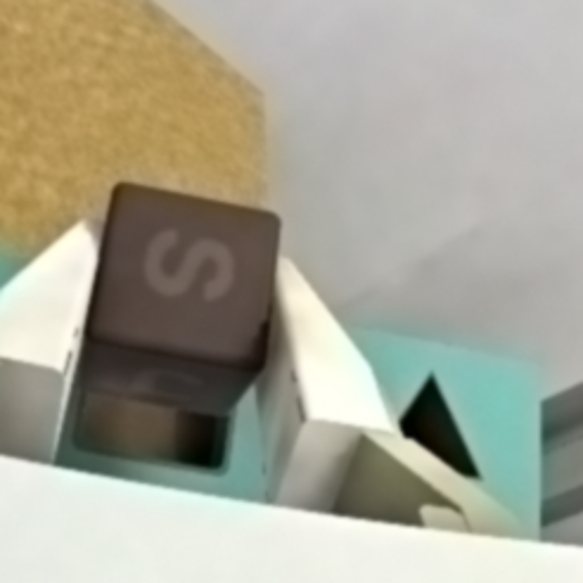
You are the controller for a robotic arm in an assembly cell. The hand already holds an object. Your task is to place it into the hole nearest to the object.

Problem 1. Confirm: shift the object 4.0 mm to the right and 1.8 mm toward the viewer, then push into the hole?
Yes. It's already straight, so go ahead.
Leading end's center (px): (163, 334)
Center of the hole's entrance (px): (161, 389)
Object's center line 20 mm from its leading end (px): (178, 296)
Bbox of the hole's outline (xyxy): [77, 310, 239, 470]
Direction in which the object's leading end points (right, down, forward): [-0.21, 0.39, 0.89]
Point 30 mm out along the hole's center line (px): (181, 343)
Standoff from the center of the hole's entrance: 26.6 mm
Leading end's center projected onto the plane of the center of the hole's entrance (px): (148, 376)
